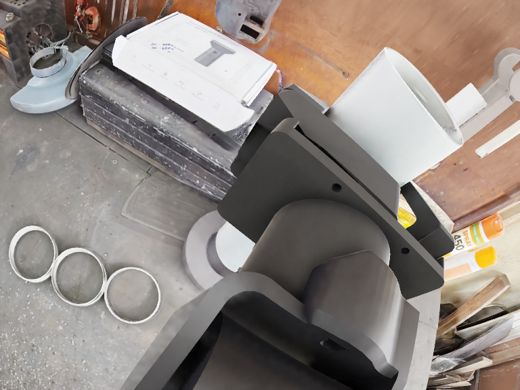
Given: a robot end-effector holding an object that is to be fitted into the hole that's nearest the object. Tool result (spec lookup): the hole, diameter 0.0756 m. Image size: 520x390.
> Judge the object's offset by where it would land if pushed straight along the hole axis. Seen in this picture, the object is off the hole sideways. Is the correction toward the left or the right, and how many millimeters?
Toward the left, 9.2 mm
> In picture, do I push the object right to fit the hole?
No
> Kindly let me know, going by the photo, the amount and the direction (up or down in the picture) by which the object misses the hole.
Up, 7.2 mm
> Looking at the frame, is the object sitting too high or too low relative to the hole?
Too high
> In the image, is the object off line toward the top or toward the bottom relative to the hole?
Toward the top
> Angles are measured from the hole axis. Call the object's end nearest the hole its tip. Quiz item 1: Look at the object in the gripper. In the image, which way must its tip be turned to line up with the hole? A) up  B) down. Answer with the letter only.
A
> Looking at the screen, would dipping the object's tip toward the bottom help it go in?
No
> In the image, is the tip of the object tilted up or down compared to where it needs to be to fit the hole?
down
